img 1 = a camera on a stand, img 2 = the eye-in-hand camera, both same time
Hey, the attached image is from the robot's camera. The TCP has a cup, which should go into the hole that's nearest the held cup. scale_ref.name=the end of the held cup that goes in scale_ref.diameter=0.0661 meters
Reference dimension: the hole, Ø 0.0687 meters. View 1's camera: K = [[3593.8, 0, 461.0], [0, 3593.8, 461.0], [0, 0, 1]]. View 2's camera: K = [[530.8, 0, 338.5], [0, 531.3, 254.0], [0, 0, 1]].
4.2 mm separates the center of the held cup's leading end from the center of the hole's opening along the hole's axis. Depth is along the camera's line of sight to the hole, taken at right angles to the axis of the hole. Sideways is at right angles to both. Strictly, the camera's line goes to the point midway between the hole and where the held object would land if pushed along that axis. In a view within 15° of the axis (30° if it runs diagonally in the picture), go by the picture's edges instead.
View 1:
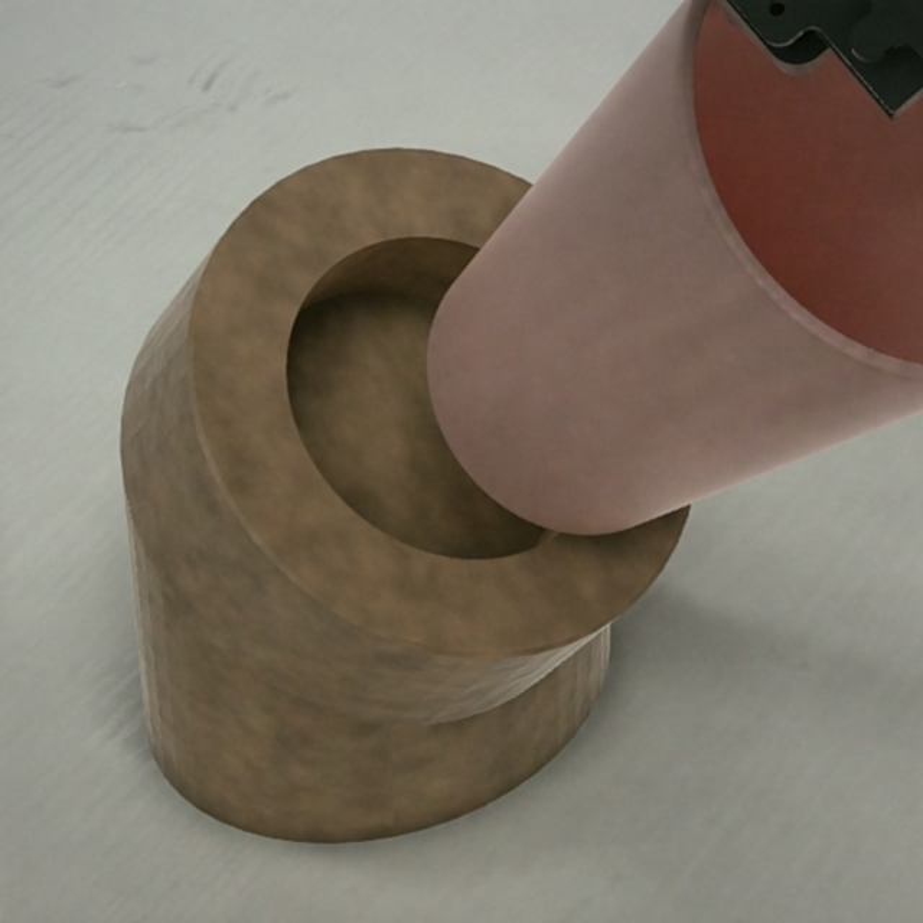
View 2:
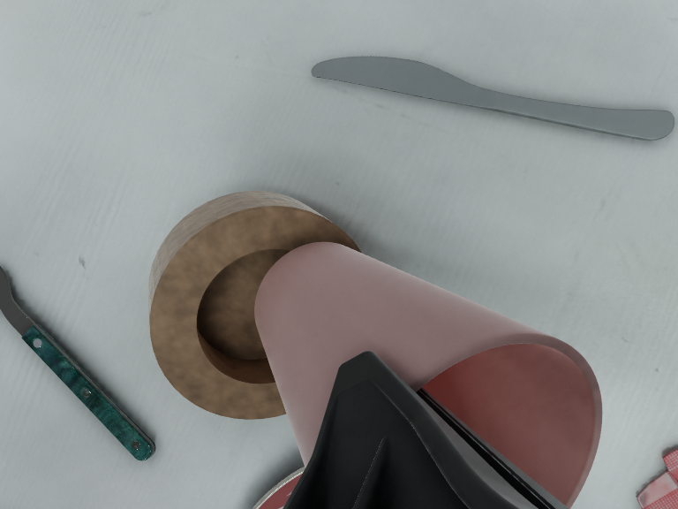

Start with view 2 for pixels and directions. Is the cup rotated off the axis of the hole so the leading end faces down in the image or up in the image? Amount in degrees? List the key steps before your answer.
Leading end at (315, 301)
30 mm back along its center line: (340, 328)
If it were straight, that would be at (336, 326)
The difference has a component of 2.6 px down in the image
At about 2.14 px/mm, that's 2.6 / 2.14 = 1.2 mm
Its tail end leans asin(1.2 / 30) = 2° that way, so its leading end points up in the image
Final answer: up, 2°

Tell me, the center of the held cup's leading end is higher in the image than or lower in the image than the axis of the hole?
higher

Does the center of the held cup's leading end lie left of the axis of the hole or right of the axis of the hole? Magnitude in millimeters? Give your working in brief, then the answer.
Leading end at (315, 301), hole at (270, 318)
Gap along the axis ≈ 4.2 mm
Pushed straight in, it lands at (312, 298)
Its miss has a component of 42.9 px right
Scale that way ≈ 2.03 px/mm
Offset = 42.9 / 2.03 = 21.1 mm
Final answer: right, 21.1 mm

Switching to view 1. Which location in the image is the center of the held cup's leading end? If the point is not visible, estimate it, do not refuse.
(562, 390)

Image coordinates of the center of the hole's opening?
(450, 395)

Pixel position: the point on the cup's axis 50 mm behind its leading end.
(684, 300)

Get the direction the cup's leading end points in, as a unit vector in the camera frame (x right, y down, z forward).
[-0.43, 0.32, 0.84]

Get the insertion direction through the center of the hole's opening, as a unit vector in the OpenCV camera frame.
[-0.39, 0.37, 0.84]

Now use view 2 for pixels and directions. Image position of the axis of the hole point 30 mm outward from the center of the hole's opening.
(286, 345)

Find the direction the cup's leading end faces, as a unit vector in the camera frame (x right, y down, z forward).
[-0.40, -0.31, 0.87]

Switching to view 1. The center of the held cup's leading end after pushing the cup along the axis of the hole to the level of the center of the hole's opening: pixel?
(553, 399)
